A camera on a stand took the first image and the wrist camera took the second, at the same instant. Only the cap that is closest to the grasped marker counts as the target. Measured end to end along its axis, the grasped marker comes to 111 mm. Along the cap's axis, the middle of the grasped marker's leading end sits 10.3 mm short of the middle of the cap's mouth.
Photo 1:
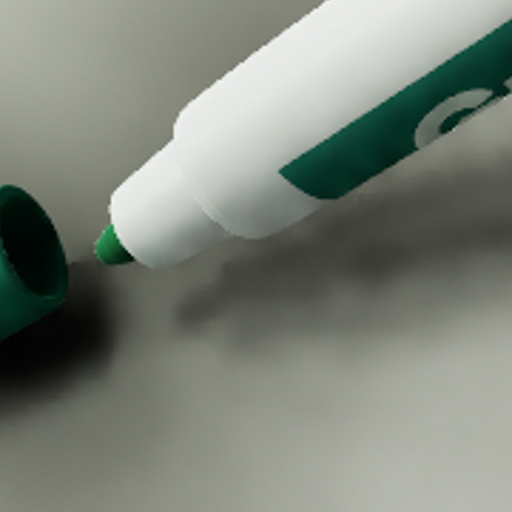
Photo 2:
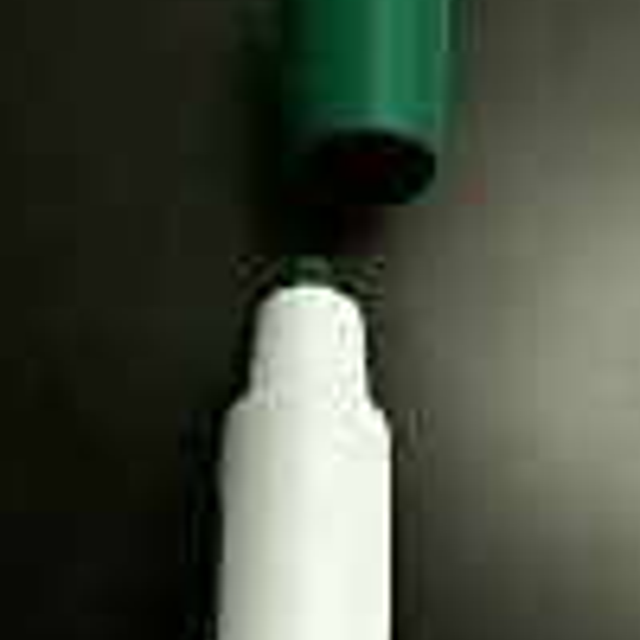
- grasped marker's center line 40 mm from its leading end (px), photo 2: [300, 595]
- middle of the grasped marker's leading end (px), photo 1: [104, 254]
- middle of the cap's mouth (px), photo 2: [363, 172]
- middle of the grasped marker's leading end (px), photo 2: [312, 263]
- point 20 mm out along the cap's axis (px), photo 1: [165, 185]

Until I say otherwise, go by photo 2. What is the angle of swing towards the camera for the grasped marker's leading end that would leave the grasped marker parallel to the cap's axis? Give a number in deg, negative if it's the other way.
14

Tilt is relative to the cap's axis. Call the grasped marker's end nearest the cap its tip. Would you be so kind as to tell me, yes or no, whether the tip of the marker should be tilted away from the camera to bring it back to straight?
No
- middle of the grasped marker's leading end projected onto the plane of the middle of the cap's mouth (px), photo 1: [35, 284]
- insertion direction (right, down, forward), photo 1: [-0.81, 0.33, 0.49]

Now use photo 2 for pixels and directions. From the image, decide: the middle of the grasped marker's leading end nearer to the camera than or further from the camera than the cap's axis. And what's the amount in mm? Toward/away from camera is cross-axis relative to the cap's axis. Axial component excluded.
0 mm
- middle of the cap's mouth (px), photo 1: [31, 246]
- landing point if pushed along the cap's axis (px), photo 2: [314, 172]
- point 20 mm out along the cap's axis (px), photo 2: [359, 350]

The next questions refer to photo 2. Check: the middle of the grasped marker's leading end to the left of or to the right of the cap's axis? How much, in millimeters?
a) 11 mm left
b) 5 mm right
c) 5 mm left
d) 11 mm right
c

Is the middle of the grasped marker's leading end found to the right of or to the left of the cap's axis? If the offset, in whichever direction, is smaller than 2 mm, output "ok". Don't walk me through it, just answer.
left

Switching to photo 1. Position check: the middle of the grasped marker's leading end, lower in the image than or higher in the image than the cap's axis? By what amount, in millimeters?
lower, 4 mm
